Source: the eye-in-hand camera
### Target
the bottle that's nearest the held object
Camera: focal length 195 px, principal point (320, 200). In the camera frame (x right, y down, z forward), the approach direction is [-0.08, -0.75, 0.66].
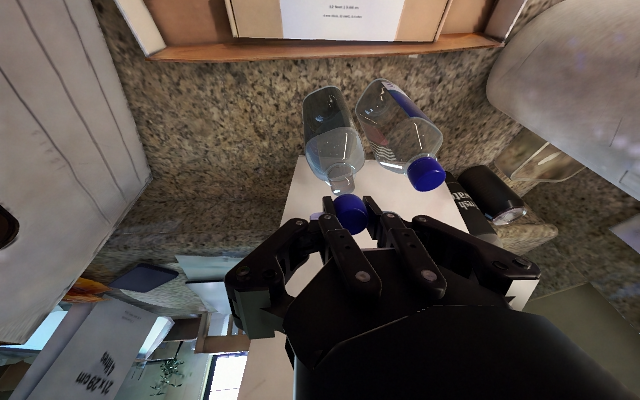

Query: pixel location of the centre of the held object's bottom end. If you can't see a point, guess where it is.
(346, 207)

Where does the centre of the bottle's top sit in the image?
(343, 188)

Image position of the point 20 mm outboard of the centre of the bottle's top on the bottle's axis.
(346, 204)

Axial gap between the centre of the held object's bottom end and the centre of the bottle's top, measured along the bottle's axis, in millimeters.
25.0 mm

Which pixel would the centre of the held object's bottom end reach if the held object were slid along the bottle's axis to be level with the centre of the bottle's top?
(342, 186)

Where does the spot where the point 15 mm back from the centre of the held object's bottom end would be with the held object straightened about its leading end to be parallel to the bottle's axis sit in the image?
(349, 221)

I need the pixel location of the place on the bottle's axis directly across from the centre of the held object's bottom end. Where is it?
(347, 208)

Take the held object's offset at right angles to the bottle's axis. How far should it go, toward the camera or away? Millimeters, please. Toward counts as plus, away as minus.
-2.7 mm

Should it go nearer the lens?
No

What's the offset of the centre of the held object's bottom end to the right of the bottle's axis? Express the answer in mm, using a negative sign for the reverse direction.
-0.7

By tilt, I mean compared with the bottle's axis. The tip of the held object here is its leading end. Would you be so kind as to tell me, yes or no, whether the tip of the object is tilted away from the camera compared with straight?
Yes

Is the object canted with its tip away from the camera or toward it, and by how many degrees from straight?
Tip away from the camera, 15°
